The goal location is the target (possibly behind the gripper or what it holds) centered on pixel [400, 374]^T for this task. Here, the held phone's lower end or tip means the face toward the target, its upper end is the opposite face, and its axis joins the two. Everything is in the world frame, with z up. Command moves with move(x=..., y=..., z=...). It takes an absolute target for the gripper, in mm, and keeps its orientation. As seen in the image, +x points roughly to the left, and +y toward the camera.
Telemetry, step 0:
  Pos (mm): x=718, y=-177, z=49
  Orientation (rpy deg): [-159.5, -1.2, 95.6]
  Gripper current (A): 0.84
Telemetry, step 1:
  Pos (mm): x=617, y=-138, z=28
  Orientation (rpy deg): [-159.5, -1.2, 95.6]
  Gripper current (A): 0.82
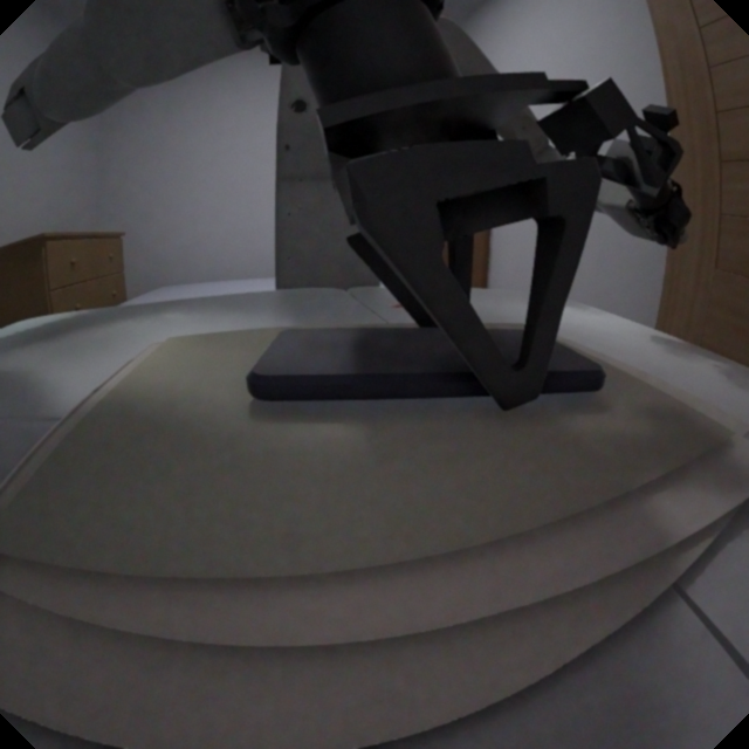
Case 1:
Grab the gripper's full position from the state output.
x=617, y=-138, z=28
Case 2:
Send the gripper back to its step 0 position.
move(x=718, y=-177, z=49)
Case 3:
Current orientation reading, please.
[-159.5, -1.2, 95.6]
